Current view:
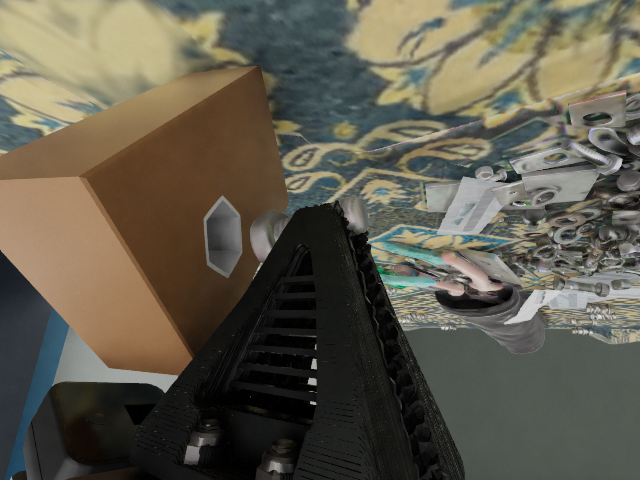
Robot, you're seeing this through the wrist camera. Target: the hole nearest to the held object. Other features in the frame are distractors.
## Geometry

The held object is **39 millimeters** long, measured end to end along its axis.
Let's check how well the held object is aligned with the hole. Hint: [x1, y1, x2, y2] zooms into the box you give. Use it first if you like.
[150, 100, 410, 360]
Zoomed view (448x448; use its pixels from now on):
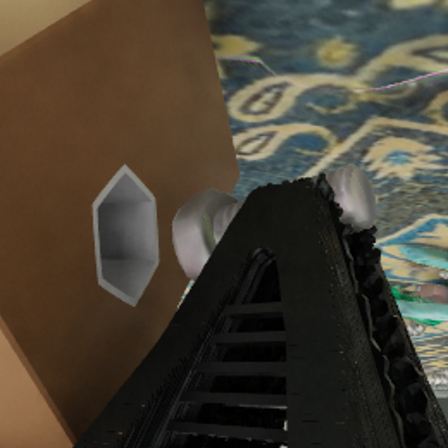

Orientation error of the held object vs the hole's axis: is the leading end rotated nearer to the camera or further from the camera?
further

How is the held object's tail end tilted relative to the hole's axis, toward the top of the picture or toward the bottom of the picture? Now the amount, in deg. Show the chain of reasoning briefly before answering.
Leading end at [202, 244]
30 mm back along its center line: [323, 207]
If it were straight, that would be at [342, 245]
The difference has a component of 36.9 px toward the top of the picture
At about 5.12 px/mm, that's 36.9 / 5.12 = 7.2 mm
Its tail end leans asin(7.2 / 30) = 14° that way, so its leading end points toward the bottom of the picture
Answer: up, 14 degrees

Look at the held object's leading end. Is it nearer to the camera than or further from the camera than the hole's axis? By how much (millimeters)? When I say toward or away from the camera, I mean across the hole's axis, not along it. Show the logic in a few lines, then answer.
Leading end at [202, 244], hole at [129, 236]
Gap along the axis ≈ 16.8 mm
Pushed straight in, it lands at [131, 244]
Its miss has a component of 1.5 px further from the camera
Scale that way ≈ 2.26 px/mm
Offset = 1.5 / 2.26 = 0.7 mm
Answer: further, 0.7 mm

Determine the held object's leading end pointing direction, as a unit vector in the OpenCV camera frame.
[-0.84, 0.24, 0.50]

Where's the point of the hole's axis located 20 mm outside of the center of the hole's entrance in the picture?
[215, 237]

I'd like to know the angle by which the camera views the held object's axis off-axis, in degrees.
51 degrees
